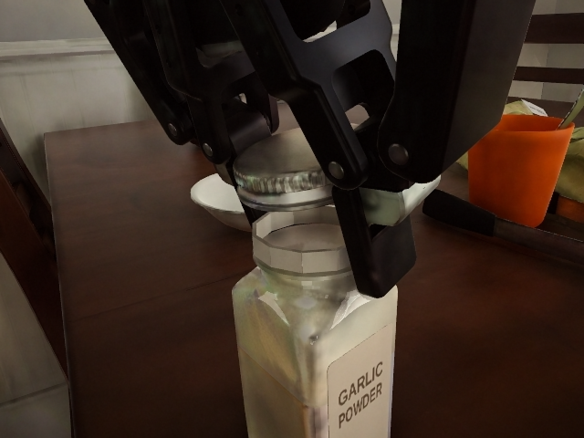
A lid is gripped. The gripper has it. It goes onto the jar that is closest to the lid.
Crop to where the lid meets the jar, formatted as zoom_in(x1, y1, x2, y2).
zoom_in(150, 80, 410, 340)
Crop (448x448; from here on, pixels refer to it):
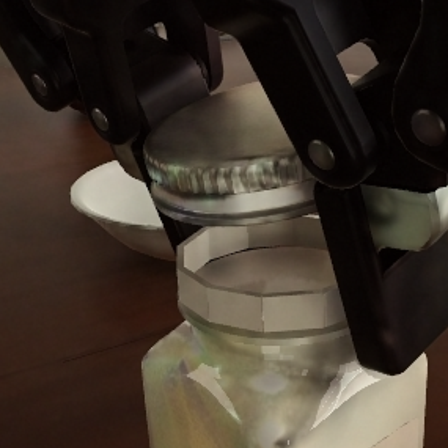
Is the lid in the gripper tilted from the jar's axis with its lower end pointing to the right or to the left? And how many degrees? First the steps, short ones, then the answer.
Lower end at (276, 167)
10 mm back along its center line: (264, 114)
If it were straight, that would be at (274, 111)
The difference has a component of 9.7 px to the left
At about 5.9 px/mm, that's 9.7 / 5.9 = 1.6 mm
Its top leans asin(1.6 / 10) = 9° that way, so its lower end points to the right
Answer: 9° right
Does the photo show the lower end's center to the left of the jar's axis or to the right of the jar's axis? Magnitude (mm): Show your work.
Lower end at (276, 167), jar at (279, 249)
Gap along the axis ≈ 15.5 mm
Pushed straight on, it lands at (278, 249)
Its miss has a component of 0.8 px to the left
Scale that way ≈ 5.48 px/mm
Offset = 0.8 / 5.48 = 0.1 mm
Answer: 0.1 mm left
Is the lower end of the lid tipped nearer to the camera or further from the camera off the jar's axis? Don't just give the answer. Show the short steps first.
Lower end at (276, 167)
10 mm back along its center line: (264, 114)
If it were straight, that would be at (274, 111)
The difference has a component of 1.3 px nearer to the camera
At about 1.35 px/mm, that's 1.3 / 1.35 = 1.0 mm
Its top leans asin(1.0 / 10) = 6° that way, so its lower end points further from the camera
Answer: Further
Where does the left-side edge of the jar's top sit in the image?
(175, 252)
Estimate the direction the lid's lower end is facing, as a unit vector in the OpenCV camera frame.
[0.21, 0.86, 0.46]
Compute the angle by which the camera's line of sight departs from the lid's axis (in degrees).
68
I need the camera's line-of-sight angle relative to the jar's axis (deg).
67
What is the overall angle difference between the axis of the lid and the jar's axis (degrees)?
11
